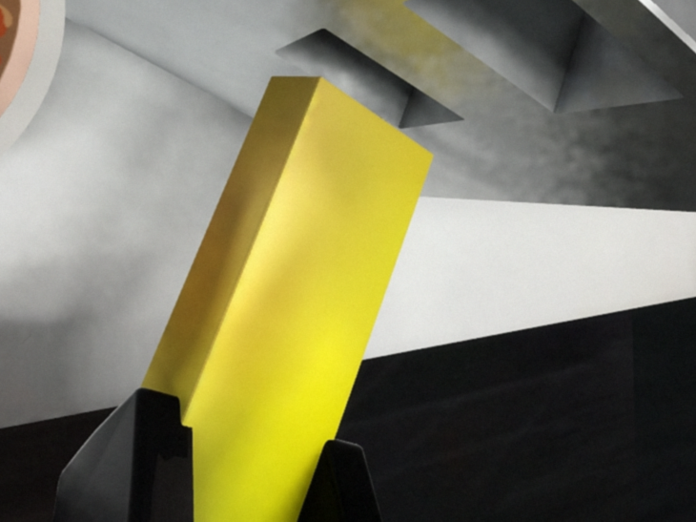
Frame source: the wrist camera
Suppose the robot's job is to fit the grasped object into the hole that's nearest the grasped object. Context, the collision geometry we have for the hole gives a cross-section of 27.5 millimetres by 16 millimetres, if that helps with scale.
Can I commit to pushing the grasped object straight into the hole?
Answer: No. Turn the grasped object 9° counterclockwise, as seen from its back end. Then guide it straight in.
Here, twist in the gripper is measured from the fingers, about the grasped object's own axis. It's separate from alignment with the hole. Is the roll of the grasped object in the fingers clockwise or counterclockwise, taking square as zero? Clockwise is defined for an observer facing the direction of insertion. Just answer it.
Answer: Clockwise
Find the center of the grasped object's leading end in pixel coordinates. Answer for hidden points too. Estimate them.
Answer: [355, 112]
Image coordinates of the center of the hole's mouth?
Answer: [367, 85]
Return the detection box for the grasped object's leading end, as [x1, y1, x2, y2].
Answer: [267, 69, 440, 150]
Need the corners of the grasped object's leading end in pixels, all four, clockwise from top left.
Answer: [267, 72], [324, 69], [440, 150], [378, 144]
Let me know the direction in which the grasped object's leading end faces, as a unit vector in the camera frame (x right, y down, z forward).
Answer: [0.38, -0.91, 0.18]
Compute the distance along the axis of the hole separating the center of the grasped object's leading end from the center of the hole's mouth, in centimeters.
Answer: 0.46 cm
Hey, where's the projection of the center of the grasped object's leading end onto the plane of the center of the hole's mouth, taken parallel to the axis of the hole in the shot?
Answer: [365, 84]
